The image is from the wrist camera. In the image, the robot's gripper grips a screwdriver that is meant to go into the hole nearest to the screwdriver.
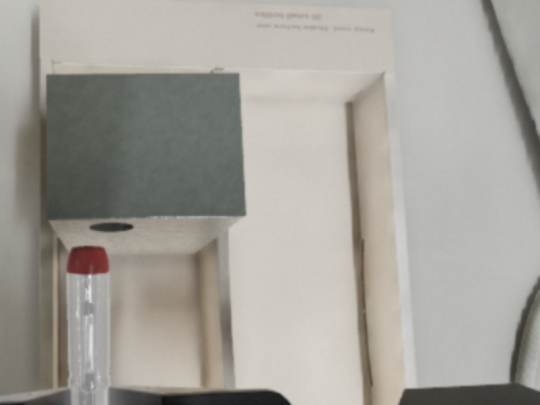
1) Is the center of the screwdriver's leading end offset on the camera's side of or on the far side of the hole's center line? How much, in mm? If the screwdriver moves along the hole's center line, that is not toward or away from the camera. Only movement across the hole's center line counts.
Can't tell exactly from this view: somewhere between 9.0 mm to the camera's side and 1.0 mm to the far side. A closer look or another angle would help.
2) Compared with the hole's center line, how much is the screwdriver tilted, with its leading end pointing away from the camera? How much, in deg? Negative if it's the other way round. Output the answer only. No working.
-13.5
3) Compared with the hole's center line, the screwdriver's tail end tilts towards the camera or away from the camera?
Away
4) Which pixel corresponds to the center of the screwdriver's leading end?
(87, 247)
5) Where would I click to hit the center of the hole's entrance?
(111, 227)
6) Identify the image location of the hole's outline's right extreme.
(133, 227)
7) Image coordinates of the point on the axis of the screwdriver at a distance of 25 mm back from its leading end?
(88, 316)
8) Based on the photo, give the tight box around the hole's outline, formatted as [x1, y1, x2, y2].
[89, 222, 133, 232]
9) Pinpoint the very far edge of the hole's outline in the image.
(111, 232)
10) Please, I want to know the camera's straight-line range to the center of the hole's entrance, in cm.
15.3 cm
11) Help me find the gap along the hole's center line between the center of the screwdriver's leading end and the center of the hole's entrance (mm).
8.0
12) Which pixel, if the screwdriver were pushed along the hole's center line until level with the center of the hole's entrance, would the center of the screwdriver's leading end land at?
(87, 224)
